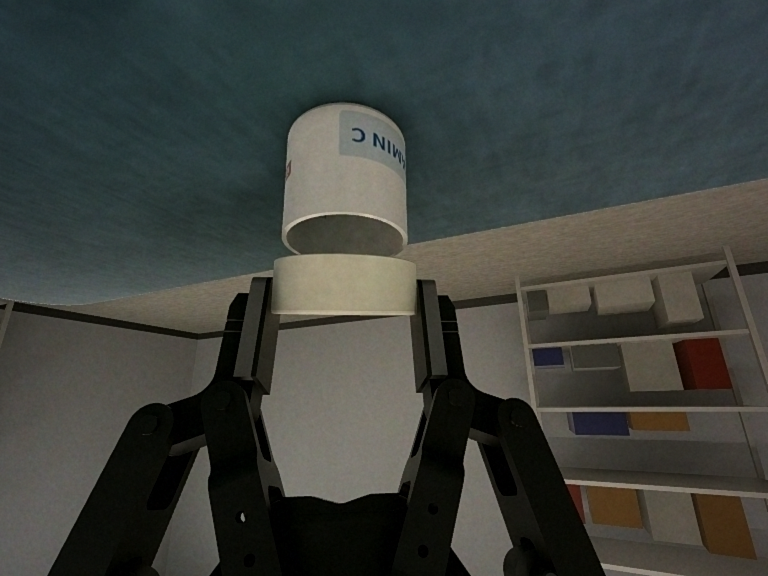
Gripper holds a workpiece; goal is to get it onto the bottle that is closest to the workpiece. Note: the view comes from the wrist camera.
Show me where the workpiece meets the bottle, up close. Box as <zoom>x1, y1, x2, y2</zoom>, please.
<zoom>260, 140, 510, 390</zoom>
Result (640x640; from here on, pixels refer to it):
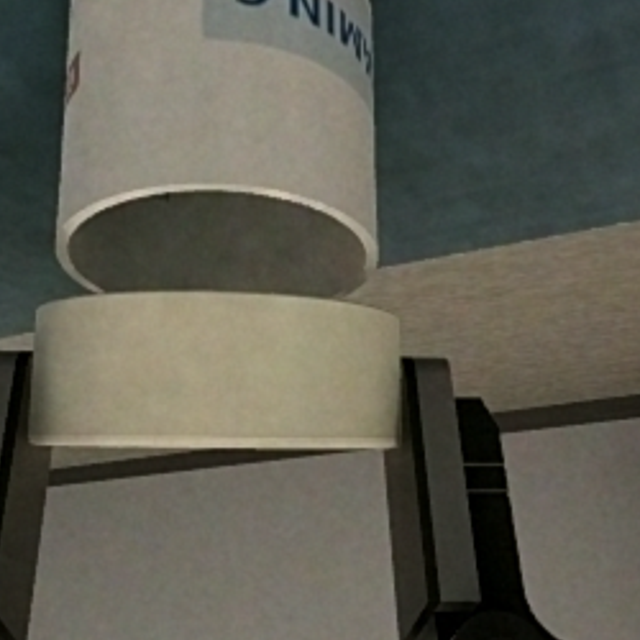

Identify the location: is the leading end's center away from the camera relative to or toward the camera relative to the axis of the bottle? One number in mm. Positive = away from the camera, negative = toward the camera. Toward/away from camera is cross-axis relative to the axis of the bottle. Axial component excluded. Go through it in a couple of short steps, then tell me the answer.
Leading end at (221, 318), bottle at (219, 262)
Gap along the axis ≈ 9.1 mm
Pushed straight on, it lands at (222, 262)
Its miss has a component of 0.6 px toward the camera
Scale that way ≈ 2.73 px/mm
Offset = 0.6 / 2.73 = 0.2 mm
Final answer: -0.2

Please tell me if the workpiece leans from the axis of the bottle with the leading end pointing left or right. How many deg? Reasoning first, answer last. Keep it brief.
Leading end at (221, 318)
10 mm back along its center line: (220, 384)
If it were straight, that would be at (220, 381)
The difference has a component of 0.0 px left
At about 6.8 px/mm, that's 0.0 / 6.8 = 0.0 mm
Its rear end leans asin(0.0 / 10) = 0° that way
Final answer: 0 degrees

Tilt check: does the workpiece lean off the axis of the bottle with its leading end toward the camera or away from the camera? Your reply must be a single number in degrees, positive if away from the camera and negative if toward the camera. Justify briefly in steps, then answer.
If it were straight, the workpiece would be seen about 69° from end-on
It's seen about 83° from end-on
Its rear end leans 83 - 69 = 14° away from the camera, so its leading end points toward the camera
Final answer: -14

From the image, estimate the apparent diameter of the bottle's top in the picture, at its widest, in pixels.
322 px

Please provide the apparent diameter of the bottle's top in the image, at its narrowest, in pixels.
136 px

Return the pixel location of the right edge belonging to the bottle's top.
(377, 267)

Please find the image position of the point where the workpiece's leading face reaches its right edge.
(396, 322)

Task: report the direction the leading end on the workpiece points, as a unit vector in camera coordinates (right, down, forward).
[0.01, -1.00, 0.06]
